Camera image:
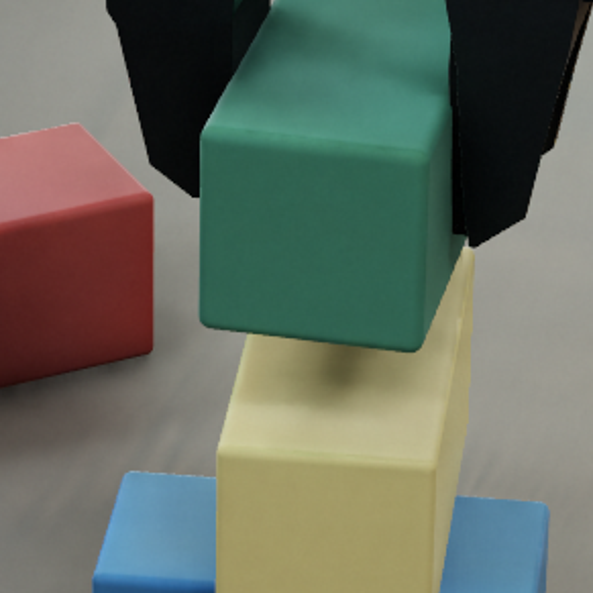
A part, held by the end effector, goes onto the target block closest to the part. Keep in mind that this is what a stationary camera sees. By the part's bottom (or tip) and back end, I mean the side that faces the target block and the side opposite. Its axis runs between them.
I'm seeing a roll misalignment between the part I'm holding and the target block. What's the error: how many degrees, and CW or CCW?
6° CW
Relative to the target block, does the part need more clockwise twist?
No.
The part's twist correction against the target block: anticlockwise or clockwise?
The twist correction is anticlockwise.
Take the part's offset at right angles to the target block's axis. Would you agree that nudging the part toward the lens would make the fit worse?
No
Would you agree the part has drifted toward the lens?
No
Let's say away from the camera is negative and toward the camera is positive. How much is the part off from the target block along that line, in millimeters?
-5.7 mm
